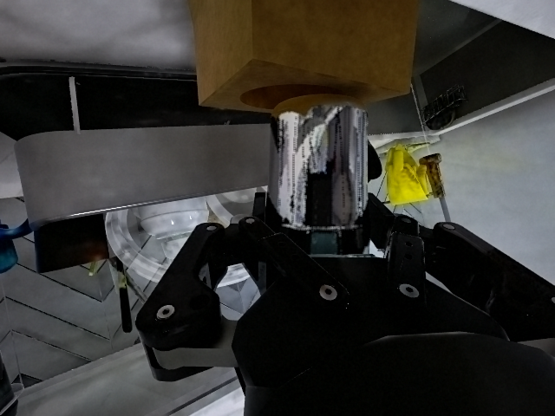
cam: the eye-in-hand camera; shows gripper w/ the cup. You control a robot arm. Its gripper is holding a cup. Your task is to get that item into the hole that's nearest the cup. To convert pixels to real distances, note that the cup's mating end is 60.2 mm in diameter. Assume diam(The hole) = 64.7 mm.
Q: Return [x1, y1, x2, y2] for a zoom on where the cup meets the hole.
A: [140, 60, 430, 350]
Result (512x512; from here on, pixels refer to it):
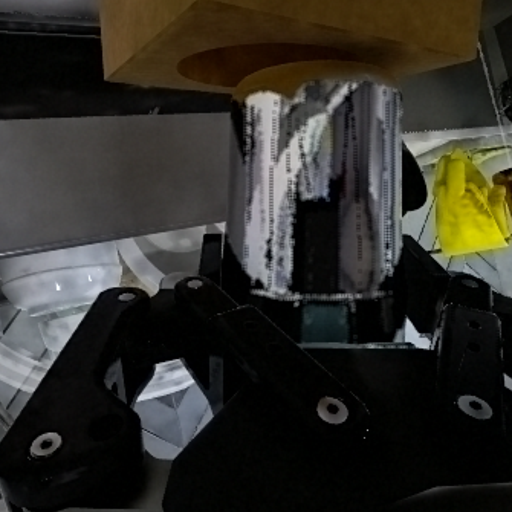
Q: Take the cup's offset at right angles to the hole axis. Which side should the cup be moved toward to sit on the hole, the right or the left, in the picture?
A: left
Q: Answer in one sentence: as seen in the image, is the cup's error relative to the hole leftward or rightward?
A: Its error is rightward.
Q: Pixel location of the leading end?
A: (314, 84)
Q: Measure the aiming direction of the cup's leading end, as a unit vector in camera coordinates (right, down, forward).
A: [0.00, -0.99, -0.13]
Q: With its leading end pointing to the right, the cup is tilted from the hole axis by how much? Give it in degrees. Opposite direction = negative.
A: -0.2
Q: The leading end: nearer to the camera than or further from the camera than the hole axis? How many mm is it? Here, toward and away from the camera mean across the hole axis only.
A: Hard to tell from this view: probably between 2.0 mm nearer and 8.0 mm further. I'd look again from closer, or from another side.
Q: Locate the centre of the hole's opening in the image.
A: (269, 70)
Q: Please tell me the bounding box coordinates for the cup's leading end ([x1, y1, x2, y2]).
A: [237, 56, 396, 102]
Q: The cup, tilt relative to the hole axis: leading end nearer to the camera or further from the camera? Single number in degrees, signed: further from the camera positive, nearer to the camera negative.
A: +4.5
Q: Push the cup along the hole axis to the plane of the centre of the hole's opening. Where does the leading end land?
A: (314, 69)
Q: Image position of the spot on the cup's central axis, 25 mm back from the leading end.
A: (312, 157)
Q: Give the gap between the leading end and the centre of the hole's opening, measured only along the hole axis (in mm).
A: 4.8
